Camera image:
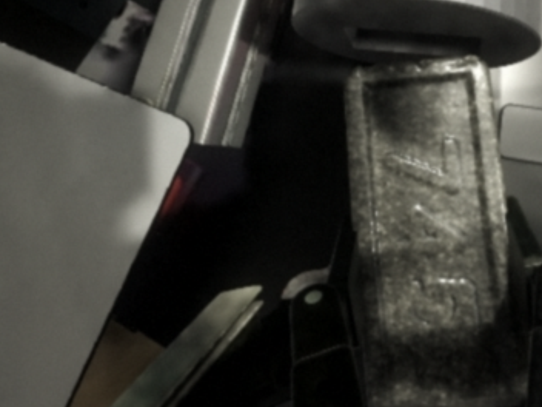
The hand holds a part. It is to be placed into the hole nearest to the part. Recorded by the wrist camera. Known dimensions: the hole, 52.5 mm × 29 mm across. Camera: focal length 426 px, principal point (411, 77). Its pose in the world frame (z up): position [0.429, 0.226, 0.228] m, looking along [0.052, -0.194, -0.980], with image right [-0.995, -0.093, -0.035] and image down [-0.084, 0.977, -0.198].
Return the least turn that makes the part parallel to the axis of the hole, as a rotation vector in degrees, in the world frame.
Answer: [0, 0, -11]

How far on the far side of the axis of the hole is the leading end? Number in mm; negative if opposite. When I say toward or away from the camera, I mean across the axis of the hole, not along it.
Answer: -2.1

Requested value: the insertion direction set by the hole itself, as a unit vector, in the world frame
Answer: [0.00, -1.00, 0.00]

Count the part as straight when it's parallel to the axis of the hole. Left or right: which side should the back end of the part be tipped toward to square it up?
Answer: Left

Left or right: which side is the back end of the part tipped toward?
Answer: Right

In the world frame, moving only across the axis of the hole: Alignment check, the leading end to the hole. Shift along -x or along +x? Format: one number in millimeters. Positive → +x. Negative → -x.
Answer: 0.5

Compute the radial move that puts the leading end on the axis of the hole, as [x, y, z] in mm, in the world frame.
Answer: [0.5, 0.0, -2.0]

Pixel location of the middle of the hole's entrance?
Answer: (415, 43)

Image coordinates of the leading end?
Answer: (414, 65)

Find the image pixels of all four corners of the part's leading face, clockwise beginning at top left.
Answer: (348, 63), (476, 49), (469, 67), (361, 79)

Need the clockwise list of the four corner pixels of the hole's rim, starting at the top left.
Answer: (340, 26), (489, 38), (479, 58), (354, 48)

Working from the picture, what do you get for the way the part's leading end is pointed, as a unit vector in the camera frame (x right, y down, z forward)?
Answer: [-0.10, -0.97, 0.20]

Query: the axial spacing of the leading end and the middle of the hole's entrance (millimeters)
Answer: 8.9

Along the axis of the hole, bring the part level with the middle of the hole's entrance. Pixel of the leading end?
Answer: (416, 42)

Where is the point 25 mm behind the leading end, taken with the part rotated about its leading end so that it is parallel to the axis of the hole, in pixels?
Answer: (408, 132)
